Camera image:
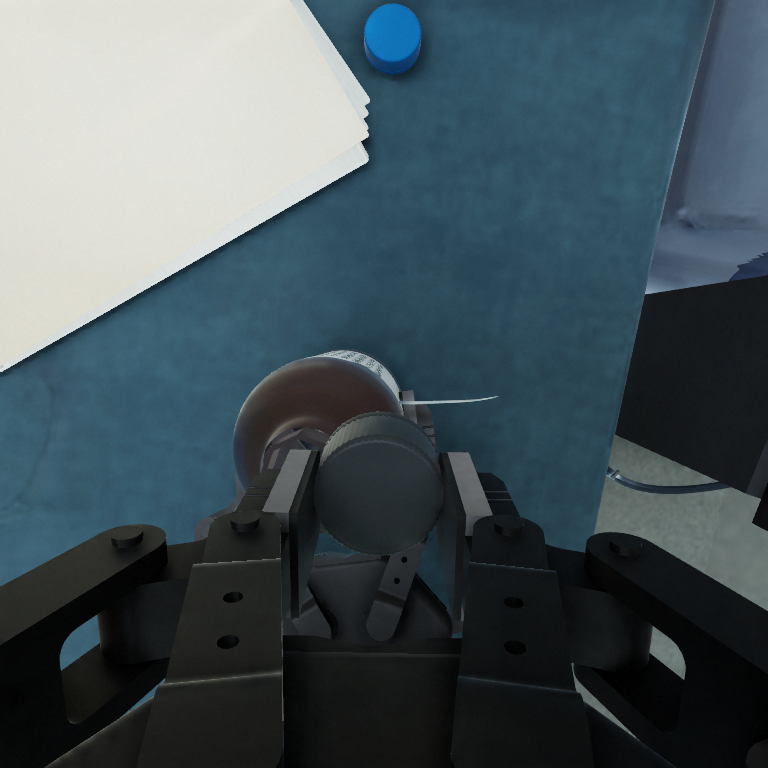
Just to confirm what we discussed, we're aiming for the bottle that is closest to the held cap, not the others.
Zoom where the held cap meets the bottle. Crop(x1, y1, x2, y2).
crop(200, 300, 550, 650)
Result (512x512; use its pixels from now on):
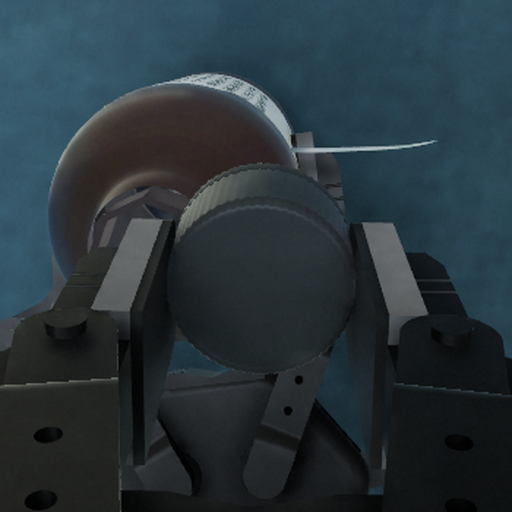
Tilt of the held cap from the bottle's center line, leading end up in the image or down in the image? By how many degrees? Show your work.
Leading end at (263, 245)
10 mm back along its center line: (262, 268)
If it were straight, that would be at (262, 258)
The difference has a component of 9.9 px down in the image
At about 6.11 px/mm, that's 9.9 / 6.11 = 1.6 mm
Its tail end leans asin(1.6 / 10) = 9° that way, so its leading end points up in the image
So: 9 degrees up
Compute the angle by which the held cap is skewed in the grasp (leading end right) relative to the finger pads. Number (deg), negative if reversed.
1
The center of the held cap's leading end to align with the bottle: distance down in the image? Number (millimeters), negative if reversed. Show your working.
Leading end at (263, 245), bottle at (148, 256)
Gap along the axis ≈ 28.0 mm
Pushed straight on, it lands at (265, 216)
Its miss has a component of 39.6 px up in the image
Scale that way ≈ 4.9 px/mm
Offset = 39.6 / 4.9 = 8.1 mm
So: 8.1
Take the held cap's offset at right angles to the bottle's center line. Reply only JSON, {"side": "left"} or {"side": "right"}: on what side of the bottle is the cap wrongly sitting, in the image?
{"side": "right"}
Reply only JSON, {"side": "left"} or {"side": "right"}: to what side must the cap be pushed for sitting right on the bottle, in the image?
{"side": "left"}
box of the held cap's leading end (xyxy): [176, 162, 350, 325]
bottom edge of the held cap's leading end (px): (263, 325)
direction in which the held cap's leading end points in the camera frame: [0.01, -0.24, 0.97]
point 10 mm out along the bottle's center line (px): (140, 267)
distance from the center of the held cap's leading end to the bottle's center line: 25.1 mm
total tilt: 9 degrees
